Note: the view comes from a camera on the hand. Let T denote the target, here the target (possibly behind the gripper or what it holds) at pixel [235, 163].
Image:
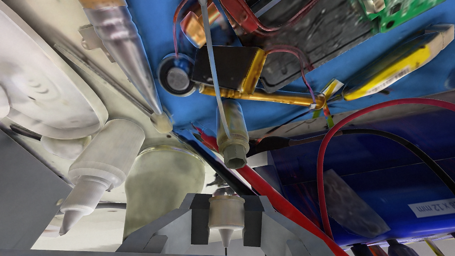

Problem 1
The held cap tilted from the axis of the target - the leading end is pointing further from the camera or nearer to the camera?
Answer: nearer
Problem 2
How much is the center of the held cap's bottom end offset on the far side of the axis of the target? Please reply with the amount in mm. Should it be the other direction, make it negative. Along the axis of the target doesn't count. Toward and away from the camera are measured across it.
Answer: +9
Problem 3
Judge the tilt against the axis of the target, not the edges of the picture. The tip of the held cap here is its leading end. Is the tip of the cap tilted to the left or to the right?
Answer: The tip is tilted to the right.
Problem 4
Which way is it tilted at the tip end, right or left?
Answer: right
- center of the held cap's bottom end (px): (226, 200)
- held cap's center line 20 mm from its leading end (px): (225, 249)
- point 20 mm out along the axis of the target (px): (240, 198)
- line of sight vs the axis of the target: 57 degrees
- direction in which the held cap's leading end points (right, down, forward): [0.02, -0.75, 0.66]
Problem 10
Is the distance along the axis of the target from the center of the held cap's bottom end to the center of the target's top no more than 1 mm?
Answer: no
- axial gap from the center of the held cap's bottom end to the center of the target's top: 17 mm
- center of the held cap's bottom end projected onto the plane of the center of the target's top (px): (224, 172)
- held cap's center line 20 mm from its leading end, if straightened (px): (229, 248)
